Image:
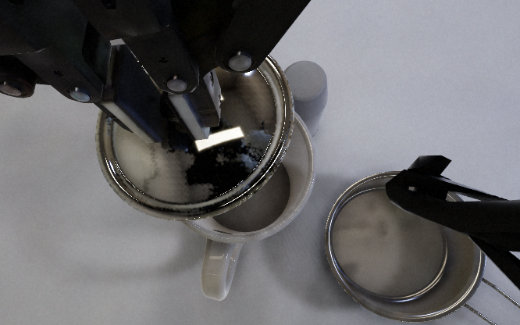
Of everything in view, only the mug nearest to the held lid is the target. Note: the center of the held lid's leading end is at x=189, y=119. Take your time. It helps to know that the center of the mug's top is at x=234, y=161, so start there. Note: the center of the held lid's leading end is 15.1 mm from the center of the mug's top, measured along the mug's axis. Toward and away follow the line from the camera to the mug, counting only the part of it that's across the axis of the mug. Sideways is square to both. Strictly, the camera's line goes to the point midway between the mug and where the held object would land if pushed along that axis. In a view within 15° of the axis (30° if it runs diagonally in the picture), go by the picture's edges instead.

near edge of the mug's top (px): x=275, y=233
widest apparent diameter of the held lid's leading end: 177 px
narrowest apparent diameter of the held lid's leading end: 153 px
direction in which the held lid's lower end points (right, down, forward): [0.22, 0.25, 0.94]
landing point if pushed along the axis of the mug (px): x=196, y=130
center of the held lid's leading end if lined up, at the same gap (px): x=231, y=154

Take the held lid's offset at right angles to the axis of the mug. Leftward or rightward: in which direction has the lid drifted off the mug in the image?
Leftward

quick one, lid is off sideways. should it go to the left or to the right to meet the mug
to the right

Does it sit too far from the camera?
Yes.

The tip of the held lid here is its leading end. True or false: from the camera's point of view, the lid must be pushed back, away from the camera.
False

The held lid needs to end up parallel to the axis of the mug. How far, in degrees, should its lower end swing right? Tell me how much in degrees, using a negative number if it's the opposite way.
-1.3

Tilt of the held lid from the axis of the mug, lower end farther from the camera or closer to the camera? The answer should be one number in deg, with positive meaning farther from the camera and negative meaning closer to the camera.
-6.1

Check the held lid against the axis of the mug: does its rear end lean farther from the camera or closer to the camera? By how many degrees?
farther, 6.1°
